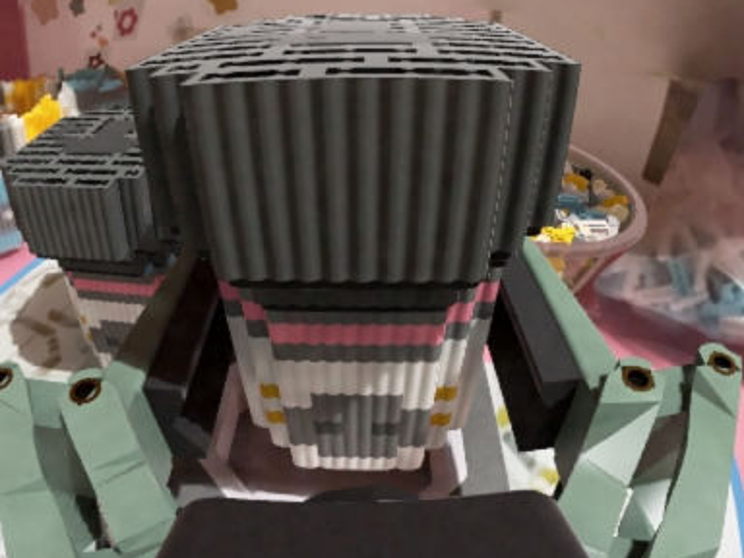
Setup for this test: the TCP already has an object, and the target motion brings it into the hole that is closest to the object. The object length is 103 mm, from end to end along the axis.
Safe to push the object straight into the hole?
Not yet. Swing the object's back end 6° right, pivoting on its lower end. Move the object 7 mm left and 7 mm to the near side. Then slide it straight in.
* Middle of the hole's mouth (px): [334, 424]
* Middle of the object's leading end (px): [360, 398]
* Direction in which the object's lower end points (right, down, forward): [0.03, 0.87, 0.49]
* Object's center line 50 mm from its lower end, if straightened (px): [379, 262]
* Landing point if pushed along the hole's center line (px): [358, 409]
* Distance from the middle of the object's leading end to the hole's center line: 10 mm
